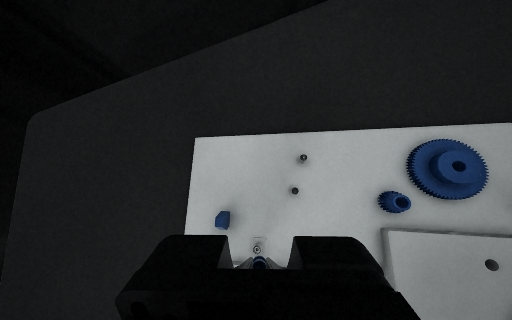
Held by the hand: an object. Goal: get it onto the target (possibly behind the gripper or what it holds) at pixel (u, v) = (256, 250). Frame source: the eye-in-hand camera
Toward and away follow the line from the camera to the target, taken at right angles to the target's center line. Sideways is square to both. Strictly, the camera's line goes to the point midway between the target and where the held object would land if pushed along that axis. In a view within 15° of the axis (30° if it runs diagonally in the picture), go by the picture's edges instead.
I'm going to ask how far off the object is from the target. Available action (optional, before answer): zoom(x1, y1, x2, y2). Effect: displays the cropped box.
zoom(220, 200, 320, 300)
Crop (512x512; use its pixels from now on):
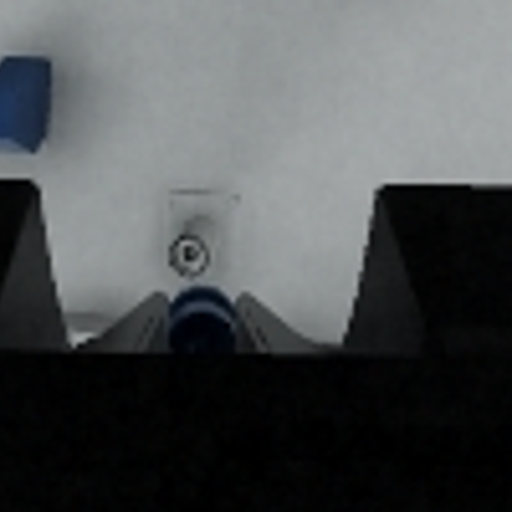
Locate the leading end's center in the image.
[201, 328]
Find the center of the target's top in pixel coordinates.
[188, 257]
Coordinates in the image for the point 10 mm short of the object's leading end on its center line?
[201, 346]
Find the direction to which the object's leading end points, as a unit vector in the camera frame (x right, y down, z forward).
[0.03, 0.31, 0.95]
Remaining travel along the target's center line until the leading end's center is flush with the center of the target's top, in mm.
Unclear from this far: roughly 9 to 30 mm. A closer look would settle it.
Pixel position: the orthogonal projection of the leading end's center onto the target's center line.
[165, 295]
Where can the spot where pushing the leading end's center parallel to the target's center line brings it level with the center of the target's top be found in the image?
[220, 285]
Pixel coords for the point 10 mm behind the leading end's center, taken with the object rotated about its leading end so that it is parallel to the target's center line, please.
[191, 352]
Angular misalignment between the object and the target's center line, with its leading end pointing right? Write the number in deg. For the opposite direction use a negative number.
-6
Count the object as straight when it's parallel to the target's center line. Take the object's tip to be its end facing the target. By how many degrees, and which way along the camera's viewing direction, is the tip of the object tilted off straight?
10° away from the camera
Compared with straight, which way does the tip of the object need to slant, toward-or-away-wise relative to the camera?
Toward the camera
